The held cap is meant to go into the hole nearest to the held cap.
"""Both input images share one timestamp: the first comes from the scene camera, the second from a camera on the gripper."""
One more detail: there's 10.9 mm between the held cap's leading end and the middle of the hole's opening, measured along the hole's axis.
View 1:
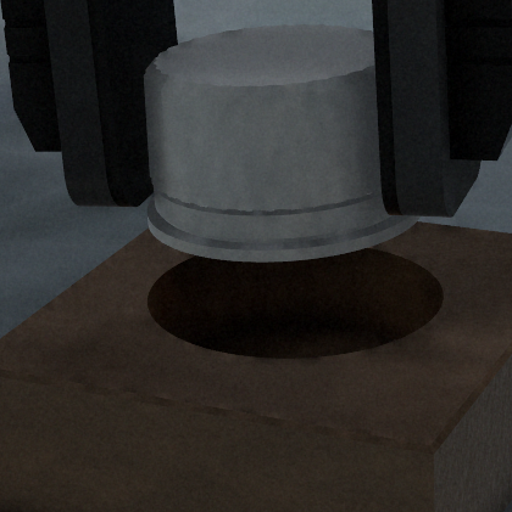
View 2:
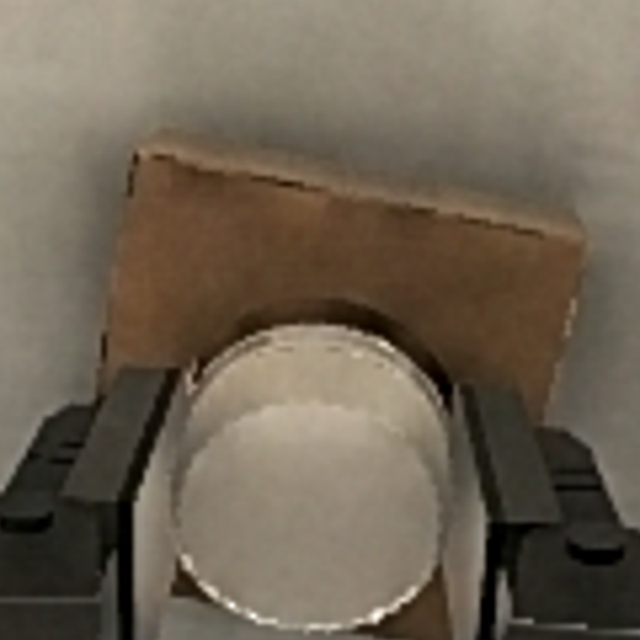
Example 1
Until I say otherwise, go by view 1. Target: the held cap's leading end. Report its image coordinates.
(285, 211)
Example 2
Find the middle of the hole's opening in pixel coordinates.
(294, 294)
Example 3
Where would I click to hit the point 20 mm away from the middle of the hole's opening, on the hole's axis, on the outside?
(288, 131)
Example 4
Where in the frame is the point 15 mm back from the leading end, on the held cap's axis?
(275, 84)
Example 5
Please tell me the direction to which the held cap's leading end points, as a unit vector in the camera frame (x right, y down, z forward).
[0.08, 0.96, 0.28]
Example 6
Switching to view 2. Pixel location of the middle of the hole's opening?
(320, 433)
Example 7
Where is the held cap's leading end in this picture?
(316, 454)
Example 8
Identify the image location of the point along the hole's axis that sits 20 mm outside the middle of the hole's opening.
(307, 498)
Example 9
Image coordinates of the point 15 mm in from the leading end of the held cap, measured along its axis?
(312, 509)
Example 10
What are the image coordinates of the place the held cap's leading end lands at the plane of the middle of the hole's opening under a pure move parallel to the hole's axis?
(322, 421)
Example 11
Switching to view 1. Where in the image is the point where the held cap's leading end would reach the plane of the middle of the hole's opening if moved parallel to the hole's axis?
(288, 299)
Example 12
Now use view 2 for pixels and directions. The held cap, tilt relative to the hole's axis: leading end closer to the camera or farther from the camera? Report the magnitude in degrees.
0°
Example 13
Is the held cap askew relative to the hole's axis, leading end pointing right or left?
Left
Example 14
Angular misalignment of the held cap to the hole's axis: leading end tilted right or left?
Left
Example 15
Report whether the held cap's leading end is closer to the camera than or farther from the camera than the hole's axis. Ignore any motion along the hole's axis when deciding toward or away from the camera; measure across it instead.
Closer
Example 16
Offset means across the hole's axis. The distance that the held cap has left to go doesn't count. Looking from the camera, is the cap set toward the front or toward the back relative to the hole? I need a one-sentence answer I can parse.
It is set toward the front.
